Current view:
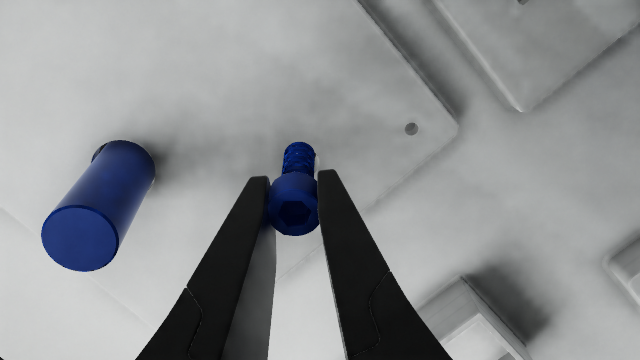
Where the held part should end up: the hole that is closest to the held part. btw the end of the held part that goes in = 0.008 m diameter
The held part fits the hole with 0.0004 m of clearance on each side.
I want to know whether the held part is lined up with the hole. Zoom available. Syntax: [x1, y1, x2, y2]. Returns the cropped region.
[210, 50, 390, 230]
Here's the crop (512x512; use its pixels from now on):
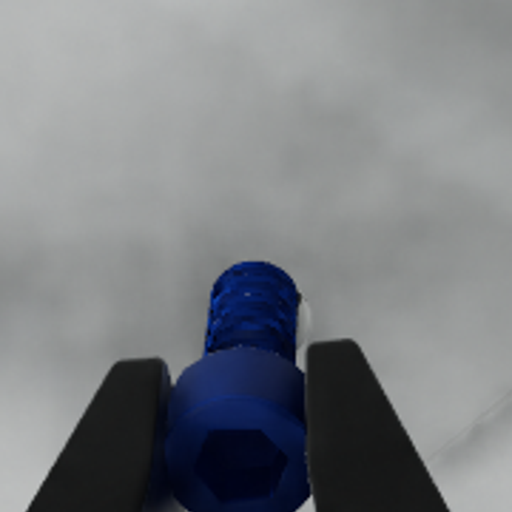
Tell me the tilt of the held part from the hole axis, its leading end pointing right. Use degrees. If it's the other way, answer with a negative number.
6
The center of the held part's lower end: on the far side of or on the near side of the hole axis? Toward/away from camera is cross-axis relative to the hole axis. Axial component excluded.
Near side
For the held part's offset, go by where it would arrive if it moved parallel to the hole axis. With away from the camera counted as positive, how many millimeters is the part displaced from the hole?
-6 mm
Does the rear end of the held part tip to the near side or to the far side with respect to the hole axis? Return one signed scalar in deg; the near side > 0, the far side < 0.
-8
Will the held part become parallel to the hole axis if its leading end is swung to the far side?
Yes
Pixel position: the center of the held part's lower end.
x=254, y=296
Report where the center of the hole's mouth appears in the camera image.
x=264, y=321
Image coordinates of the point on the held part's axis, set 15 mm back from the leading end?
x=247, y=379
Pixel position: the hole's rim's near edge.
x=258, y=279
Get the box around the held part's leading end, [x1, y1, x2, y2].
[211, 257, 298, 334]
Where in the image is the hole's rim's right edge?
x=309, y=315
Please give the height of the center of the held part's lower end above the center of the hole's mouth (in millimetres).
10
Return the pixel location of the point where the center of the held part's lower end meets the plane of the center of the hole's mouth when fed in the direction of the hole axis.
x=250, y=262
